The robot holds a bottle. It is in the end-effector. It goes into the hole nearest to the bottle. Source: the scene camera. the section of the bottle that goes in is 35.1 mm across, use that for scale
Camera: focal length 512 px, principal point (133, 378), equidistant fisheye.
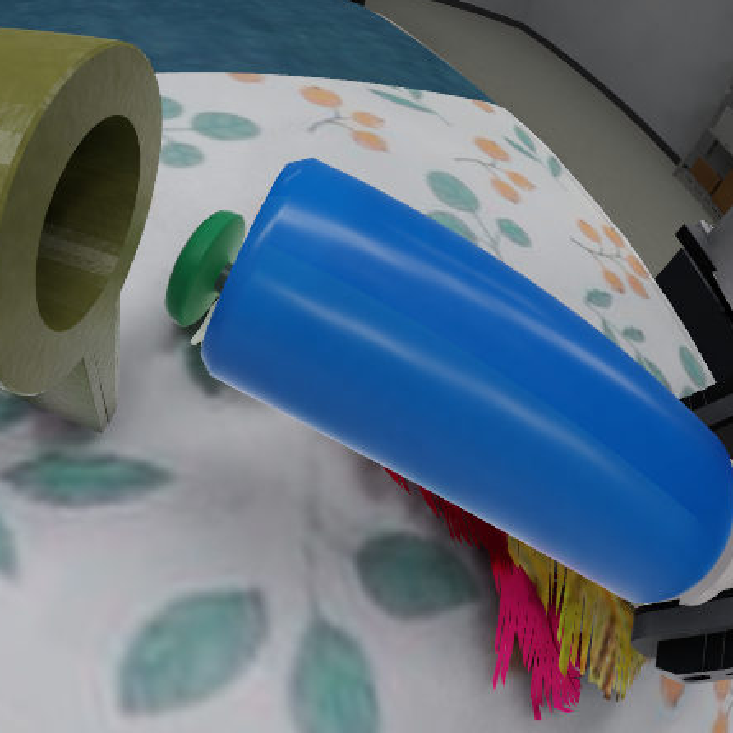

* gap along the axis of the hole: 24.2 mm
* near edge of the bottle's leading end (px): (237, 253)

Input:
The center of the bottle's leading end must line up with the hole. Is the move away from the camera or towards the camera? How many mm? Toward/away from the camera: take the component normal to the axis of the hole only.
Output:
away, 1.1 mm
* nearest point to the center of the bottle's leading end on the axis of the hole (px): (243, 274)

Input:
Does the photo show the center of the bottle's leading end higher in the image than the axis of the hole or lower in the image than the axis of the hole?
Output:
higher

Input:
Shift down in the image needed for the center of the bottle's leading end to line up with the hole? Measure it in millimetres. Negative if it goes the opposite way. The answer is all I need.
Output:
2.2
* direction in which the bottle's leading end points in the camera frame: [-0.87, -0.45, 0.18]

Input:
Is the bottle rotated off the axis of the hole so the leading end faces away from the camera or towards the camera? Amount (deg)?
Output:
away, 1.4°
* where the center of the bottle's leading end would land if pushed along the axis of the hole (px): (96, 211)
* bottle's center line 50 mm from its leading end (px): (525, 414)
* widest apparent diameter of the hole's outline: 226 px
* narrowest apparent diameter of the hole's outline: 83 px
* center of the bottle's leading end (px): (247, 260)
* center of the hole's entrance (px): (95, 225)

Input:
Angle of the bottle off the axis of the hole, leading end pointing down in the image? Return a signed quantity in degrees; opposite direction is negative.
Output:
-6.0

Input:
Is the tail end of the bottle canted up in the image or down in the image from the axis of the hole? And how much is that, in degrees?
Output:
down, 6.0°
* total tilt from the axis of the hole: 6.1°
